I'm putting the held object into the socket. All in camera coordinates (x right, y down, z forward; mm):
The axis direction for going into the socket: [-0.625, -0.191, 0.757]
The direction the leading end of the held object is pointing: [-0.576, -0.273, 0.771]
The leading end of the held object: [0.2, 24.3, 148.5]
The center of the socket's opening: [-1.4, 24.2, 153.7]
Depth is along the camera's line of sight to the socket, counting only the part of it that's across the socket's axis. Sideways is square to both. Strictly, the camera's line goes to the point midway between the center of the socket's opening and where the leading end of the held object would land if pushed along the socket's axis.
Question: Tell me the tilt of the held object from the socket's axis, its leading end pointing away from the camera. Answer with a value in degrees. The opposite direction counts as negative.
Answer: 0
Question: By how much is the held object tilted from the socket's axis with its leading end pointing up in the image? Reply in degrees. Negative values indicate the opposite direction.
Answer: 6
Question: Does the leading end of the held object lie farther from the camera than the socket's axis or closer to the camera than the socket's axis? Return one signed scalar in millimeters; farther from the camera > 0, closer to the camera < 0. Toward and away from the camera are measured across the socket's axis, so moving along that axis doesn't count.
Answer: -2.2
